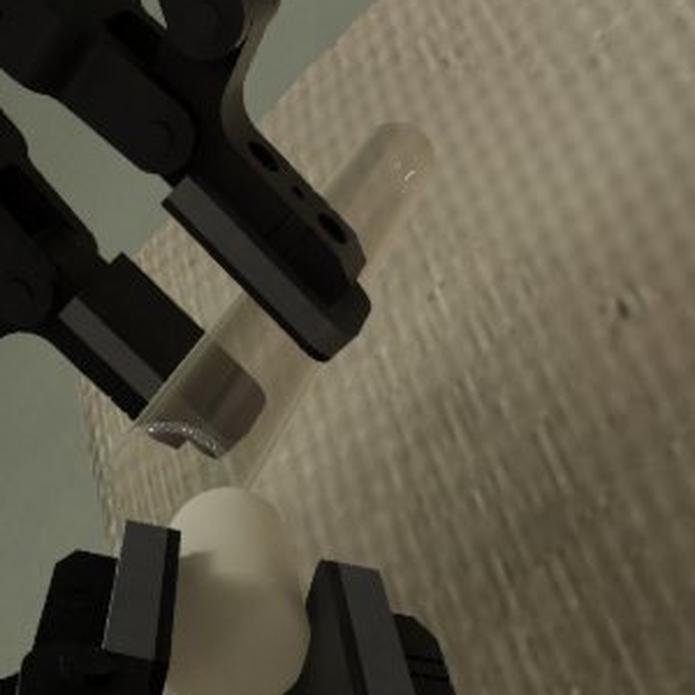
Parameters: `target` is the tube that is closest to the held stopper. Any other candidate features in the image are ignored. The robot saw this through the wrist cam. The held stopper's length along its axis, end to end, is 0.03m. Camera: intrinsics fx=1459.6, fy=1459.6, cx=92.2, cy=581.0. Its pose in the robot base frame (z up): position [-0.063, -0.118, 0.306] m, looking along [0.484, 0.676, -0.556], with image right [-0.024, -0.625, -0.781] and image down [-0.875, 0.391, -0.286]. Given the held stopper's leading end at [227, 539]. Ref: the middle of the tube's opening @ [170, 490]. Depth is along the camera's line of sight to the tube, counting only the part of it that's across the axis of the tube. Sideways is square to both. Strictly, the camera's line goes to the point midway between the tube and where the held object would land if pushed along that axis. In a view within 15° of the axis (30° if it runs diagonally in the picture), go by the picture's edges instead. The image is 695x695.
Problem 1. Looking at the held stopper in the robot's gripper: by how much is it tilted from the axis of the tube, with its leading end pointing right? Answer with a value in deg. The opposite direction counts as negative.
-12
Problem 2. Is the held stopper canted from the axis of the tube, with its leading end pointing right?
No
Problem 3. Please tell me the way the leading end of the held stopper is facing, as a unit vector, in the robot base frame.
[0.82, 0.38, -0.43]
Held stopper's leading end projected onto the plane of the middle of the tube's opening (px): [238, 521]
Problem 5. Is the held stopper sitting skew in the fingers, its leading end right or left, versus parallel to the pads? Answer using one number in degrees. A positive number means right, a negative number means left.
0
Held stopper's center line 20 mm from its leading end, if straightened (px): [186, 611]
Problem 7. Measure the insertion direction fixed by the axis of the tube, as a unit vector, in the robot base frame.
[0.80, 0.16, -0.58]
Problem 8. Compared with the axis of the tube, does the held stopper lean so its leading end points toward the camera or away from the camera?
Away
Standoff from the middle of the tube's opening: 5.7 mm
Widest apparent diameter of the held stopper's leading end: 121 px
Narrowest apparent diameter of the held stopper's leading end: 108 px
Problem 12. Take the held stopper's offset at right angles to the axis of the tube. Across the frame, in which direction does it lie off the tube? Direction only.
right
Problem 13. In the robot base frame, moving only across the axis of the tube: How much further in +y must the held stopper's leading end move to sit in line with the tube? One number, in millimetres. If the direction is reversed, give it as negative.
5.2
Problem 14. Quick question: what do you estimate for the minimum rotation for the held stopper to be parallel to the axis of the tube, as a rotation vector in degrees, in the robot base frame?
[-9, 8, -10]
